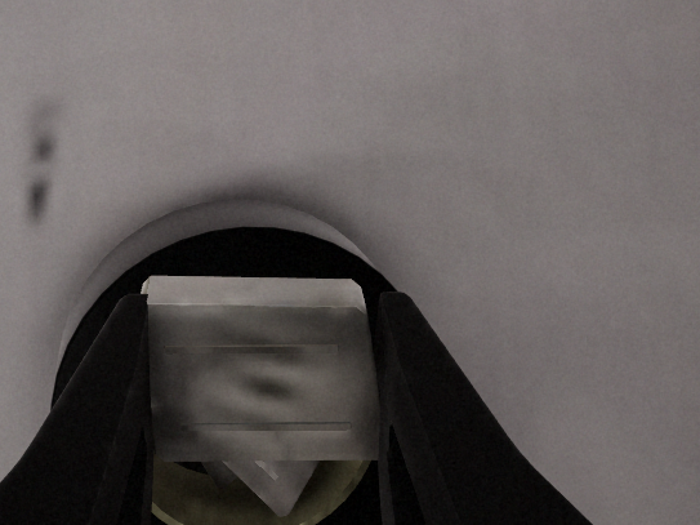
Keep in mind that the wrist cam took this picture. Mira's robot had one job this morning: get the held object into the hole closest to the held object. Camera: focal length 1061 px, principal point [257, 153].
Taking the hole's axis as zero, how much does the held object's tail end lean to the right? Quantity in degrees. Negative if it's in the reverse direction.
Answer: -9

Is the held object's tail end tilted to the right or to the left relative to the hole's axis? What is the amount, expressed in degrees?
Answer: 9° left

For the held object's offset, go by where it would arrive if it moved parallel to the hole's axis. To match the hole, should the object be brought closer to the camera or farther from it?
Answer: Farther

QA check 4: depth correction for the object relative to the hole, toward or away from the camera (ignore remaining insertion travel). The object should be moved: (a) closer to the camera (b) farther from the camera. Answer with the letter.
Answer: b

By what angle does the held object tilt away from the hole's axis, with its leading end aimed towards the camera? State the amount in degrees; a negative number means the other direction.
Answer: 6

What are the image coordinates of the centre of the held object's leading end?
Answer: [264, 350]

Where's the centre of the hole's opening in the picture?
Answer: [249, 419]

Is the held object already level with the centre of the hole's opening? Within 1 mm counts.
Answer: no

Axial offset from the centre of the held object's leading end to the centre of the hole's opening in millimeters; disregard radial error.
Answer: 22 mm

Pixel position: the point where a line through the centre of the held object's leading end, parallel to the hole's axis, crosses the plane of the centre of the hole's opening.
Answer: [243, 299]
